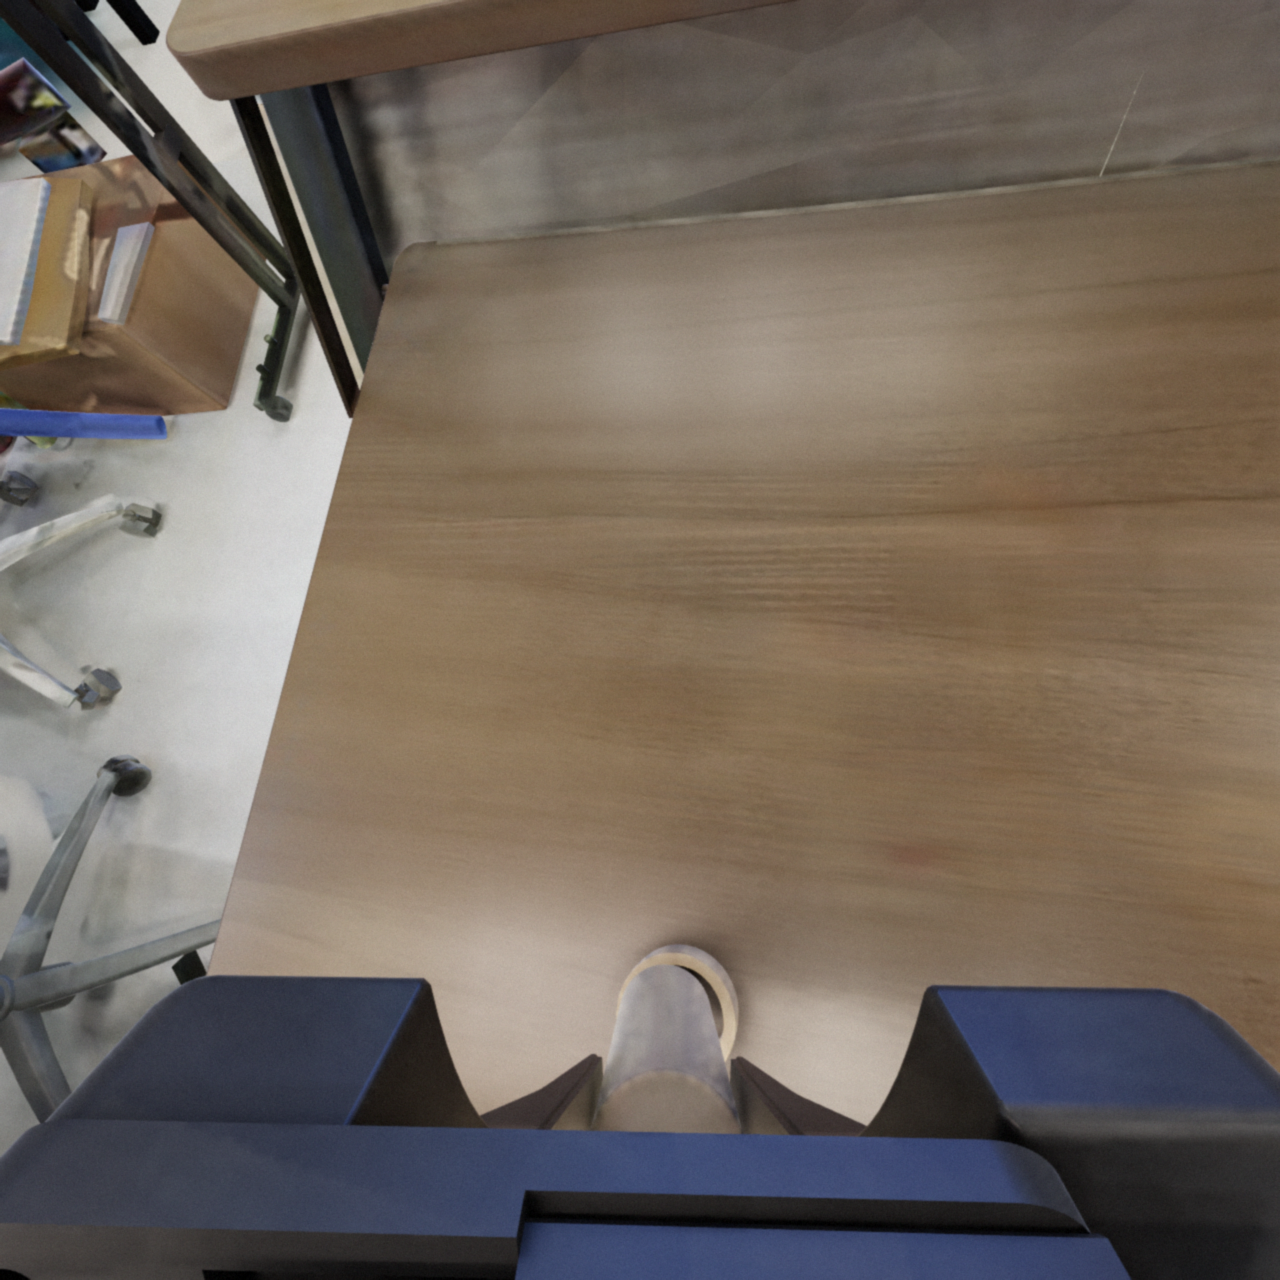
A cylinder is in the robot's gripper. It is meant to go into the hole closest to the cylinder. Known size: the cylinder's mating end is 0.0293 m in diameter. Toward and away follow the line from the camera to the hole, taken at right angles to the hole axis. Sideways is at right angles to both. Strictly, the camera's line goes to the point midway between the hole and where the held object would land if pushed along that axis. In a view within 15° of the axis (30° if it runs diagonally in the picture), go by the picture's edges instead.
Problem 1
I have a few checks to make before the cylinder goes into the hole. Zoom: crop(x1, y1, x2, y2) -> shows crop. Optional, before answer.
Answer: crop(460, 820, 810, 1170)
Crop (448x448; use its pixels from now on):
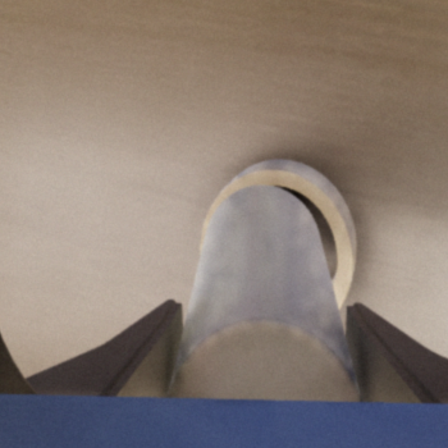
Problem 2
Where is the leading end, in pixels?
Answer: (262, 248)
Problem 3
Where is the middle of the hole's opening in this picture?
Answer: (274, 254)
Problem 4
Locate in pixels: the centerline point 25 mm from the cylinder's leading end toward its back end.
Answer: (263, 283)
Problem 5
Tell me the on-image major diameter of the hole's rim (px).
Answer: 140
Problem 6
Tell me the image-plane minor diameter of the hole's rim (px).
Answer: 121
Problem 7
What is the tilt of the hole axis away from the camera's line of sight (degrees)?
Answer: 18
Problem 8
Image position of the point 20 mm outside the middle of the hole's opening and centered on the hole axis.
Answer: (261, 279)
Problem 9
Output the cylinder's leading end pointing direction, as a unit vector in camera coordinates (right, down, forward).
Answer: [0.03, 0.27, 0.96]
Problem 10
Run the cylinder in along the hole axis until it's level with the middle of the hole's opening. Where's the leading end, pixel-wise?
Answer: (270, 234)
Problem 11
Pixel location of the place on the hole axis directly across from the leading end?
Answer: (266, 269)
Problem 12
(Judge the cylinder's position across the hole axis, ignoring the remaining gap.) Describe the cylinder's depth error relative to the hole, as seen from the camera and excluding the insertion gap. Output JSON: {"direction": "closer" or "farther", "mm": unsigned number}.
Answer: {"direction": "closer", "mm": 3.3}
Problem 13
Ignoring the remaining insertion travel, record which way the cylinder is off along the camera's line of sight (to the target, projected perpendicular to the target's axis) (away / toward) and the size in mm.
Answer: Toward, 3.3 mm
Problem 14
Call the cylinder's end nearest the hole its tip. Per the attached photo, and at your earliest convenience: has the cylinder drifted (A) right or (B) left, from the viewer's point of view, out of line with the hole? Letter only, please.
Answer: B
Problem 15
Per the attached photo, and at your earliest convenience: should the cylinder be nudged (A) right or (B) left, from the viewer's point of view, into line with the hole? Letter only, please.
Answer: A
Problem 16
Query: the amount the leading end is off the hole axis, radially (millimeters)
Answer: 4.6
